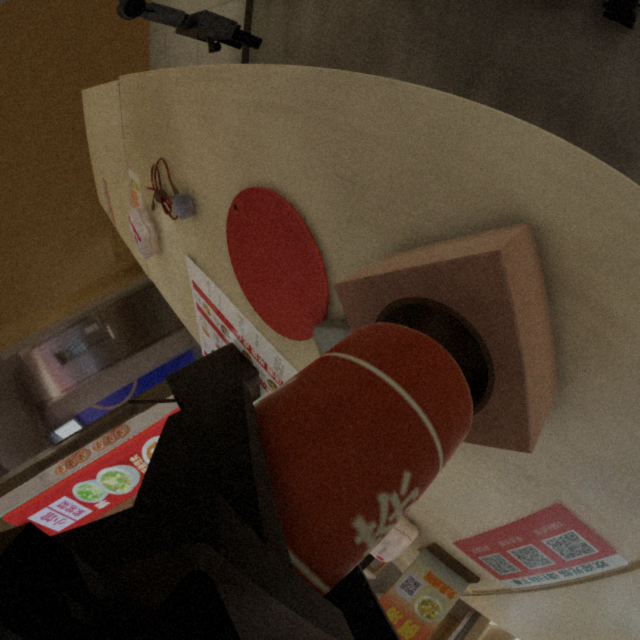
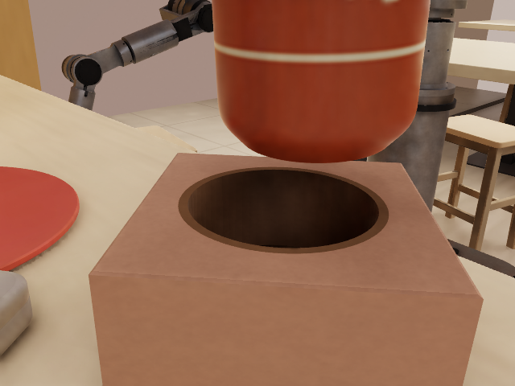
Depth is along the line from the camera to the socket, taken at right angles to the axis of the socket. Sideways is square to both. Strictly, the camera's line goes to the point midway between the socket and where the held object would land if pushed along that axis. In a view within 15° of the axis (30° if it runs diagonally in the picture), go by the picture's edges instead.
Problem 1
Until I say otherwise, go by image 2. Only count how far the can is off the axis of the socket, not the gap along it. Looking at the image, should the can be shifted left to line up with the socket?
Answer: Yes

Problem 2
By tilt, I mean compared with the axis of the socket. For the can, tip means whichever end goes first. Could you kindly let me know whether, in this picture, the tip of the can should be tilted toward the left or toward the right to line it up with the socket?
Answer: The tip should be tilted toward the left.

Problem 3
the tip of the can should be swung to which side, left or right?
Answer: left

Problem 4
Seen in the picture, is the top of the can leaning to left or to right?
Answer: left

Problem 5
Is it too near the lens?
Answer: No

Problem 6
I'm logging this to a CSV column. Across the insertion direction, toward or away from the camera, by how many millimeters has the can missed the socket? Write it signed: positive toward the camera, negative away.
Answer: -7

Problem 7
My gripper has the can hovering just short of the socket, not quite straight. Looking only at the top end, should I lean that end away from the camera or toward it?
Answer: Away from the camera.

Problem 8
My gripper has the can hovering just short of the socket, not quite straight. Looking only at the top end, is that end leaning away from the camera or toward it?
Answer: Toward the camera.

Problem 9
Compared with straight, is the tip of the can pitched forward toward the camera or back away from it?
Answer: The tip is pitched back away from the camera.
